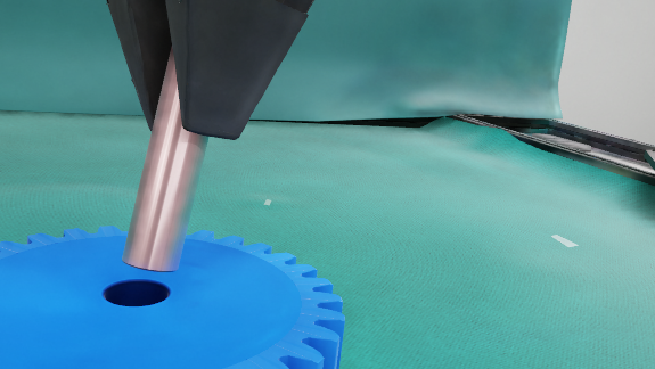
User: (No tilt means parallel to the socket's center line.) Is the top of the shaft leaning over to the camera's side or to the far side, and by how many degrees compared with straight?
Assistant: To the far side, 10 degrees.
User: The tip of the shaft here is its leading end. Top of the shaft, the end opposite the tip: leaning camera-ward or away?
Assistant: Away
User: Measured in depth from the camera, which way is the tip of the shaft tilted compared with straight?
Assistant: Toward the camera
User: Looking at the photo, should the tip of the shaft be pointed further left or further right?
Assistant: It should be pointed further right.
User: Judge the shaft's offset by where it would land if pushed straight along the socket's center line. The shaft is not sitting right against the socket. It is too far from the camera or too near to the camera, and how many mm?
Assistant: Too near to the camera, by 7 mm.
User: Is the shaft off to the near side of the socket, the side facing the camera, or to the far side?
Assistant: near
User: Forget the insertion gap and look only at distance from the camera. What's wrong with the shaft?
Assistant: Too close to the camera.
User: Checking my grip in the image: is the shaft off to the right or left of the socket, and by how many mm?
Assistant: Right, 2 mm
